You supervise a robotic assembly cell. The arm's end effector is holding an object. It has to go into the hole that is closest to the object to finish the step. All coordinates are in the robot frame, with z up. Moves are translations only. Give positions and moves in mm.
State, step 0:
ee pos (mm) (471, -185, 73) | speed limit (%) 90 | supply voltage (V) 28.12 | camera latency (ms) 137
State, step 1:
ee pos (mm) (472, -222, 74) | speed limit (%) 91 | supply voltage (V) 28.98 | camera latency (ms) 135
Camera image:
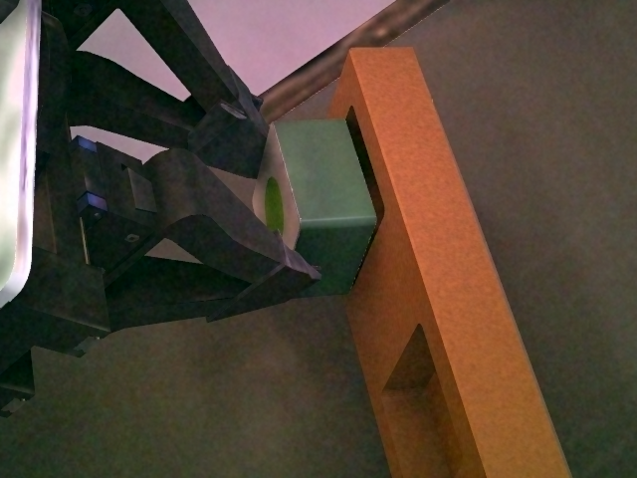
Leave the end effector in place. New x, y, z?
(472, -222, 74)
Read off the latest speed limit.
91%
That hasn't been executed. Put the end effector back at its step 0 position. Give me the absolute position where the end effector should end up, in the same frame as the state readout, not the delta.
(471, -185, 73)
